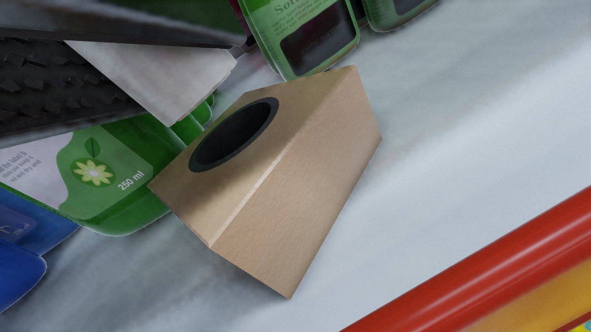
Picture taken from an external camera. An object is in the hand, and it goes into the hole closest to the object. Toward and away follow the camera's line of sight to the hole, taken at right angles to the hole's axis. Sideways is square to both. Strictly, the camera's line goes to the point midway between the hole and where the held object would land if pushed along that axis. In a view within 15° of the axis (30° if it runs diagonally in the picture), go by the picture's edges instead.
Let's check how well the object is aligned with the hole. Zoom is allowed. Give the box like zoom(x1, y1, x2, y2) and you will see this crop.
zoom(120, 0, 320, 200)
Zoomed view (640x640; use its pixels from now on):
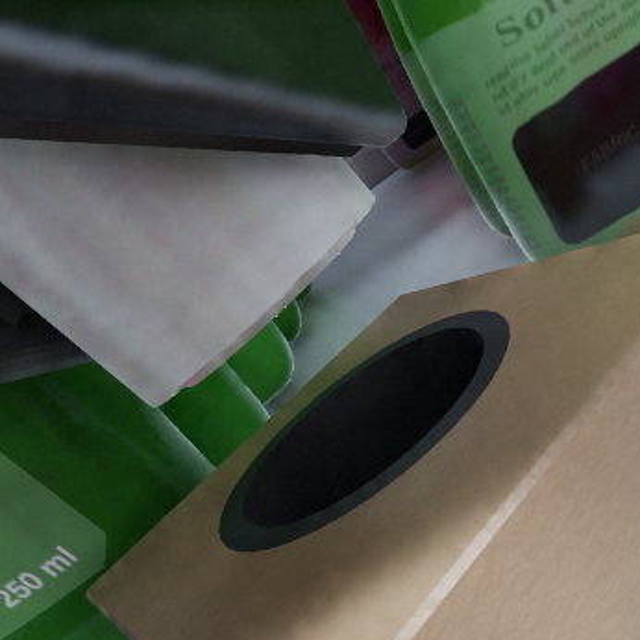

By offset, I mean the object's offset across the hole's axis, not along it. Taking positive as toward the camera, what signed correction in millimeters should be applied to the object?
+3 mm

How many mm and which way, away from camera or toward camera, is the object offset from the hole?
3 mm away from the camera.

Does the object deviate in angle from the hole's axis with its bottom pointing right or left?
right

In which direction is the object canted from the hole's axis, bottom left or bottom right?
right

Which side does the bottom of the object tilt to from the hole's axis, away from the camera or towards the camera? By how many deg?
towards, 4 degrees

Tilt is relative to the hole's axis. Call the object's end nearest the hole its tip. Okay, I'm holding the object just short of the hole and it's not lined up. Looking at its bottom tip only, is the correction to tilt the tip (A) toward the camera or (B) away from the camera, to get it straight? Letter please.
B

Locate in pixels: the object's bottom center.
(272, 308)

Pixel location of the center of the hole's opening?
(360, 419)

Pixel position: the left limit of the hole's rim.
(242, 513)

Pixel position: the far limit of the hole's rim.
(335, 389)

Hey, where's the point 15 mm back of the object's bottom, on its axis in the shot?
(142, 179)

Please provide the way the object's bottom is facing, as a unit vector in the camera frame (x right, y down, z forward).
[0.59, 0.63, 0.50]

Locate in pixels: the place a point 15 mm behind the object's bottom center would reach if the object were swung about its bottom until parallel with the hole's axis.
(153, 169)

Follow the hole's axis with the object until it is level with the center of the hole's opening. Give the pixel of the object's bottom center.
(359, 409)

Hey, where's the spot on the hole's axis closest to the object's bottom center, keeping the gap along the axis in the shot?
(271, 315)
